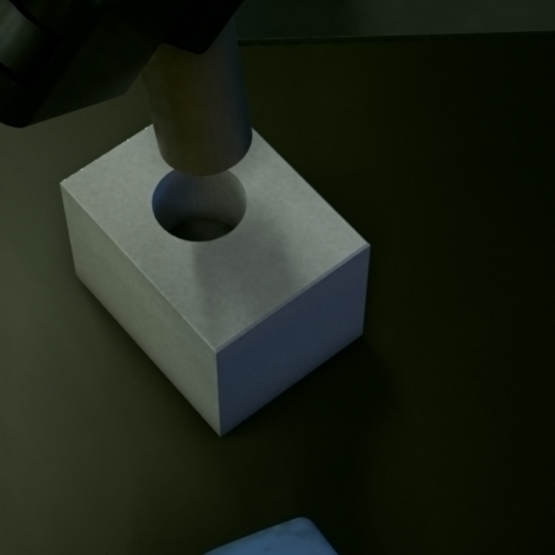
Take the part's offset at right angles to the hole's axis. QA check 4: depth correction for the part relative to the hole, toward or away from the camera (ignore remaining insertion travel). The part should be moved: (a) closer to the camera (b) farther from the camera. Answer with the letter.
b
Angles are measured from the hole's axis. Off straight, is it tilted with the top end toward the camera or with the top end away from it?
Top away
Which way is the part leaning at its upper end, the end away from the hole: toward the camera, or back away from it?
Back away from it
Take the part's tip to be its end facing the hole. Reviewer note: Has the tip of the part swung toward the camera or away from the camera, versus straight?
The tip has swung 4° toward the camera.
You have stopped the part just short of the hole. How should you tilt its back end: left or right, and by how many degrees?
Right, 5°
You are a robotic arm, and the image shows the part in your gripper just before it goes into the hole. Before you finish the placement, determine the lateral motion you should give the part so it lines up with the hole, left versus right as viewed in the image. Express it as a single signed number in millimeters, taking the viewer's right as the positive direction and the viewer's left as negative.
-2.5 mm
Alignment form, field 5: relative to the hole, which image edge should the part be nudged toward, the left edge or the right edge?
Left edge
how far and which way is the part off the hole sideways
2.5 mm right
